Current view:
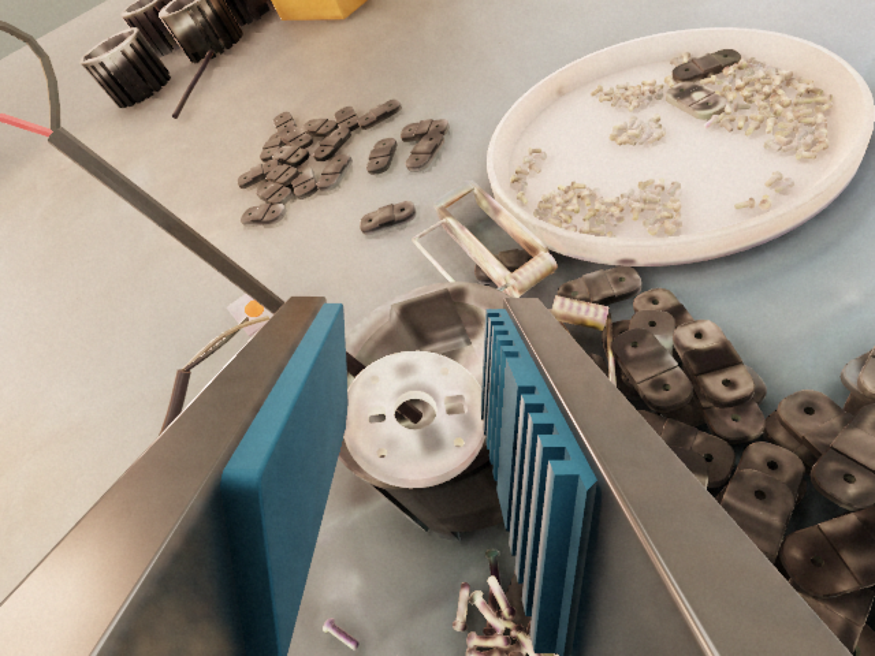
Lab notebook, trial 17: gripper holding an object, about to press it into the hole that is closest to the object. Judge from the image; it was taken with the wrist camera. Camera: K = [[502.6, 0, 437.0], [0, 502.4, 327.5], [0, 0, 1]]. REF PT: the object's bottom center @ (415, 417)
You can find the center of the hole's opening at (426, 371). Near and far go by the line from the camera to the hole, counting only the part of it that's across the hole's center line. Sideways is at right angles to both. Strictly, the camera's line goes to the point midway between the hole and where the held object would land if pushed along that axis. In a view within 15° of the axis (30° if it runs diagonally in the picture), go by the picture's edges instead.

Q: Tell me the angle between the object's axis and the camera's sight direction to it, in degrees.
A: 28 deg
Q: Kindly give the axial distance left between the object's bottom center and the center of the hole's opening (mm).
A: 9.4 mm
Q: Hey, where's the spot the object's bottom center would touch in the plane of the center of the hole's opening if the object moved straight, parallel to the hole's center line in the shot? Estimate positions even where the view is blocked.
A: (431, 439)
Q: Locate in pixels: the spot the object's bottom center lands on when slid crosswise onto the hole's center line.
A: (411, 346)
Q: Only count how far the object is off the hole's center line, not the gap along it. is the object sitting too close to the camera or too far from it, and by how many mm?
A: too close to the camera, 14.4 mm
